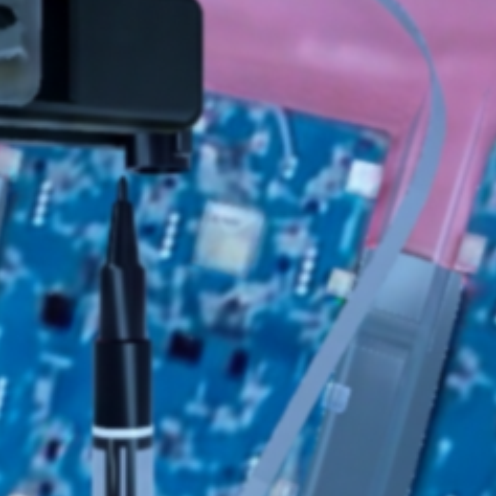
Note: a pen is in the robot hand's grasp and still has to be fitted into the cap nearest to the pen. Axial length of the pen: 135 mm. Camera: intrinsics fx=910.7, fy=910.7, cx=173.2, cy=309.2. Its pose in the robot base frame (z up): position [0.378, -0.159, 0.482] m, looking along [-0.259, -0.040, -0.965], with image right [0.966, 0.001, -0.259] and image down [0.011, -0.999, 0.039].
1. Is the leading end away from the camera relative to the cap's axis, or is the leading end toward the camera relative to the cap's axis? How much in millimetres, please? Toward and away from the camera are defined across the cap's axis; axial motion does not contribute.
Hard to tell from this view: probably between 8.0 mm toward and 2.0 mm away. I'd look again from closer, or from another side.
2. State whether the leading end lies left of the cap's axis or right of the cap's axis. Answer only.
left
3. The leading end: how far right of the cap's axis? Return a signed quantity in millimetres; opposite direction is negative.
-5.6
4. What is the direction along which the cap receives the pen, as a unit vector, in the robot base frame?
[0.00, 1.00, -0.03]
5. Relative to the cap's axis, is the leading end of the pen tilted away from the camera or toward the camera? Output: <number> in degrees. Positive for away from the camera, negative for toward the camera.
-1.7
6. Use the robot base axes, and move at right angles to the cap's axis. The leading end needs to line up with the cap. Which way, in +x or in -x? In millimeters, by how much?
+x, 3.9 mm
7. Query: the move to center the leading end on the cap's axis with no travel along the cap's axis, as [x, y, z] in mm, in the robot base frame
[3.9, -0.2, -6.3]
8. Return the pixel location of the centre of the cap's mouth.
(157, 169)
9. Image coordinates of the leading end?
(122, 175)
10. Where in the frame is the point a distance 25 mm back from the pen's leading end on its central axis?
(122, 331)
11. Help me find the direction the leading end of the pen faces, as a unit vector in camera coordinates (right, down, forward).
[0.00, -1.00, -0.04]
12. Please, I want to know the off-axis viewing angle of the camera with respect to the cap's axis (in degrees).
81.7 deg
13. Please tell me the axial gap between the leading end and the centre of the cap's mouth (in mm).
1.7 mm
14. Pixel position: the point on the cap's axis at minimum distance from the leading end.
(157, 180)
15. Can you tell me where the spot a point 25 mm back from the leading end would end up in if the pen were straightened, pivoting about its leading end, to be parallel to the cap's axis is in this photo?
(121, 332)
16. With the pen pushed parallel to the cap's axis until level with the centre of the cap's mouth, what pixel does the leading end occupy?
(122, 164)
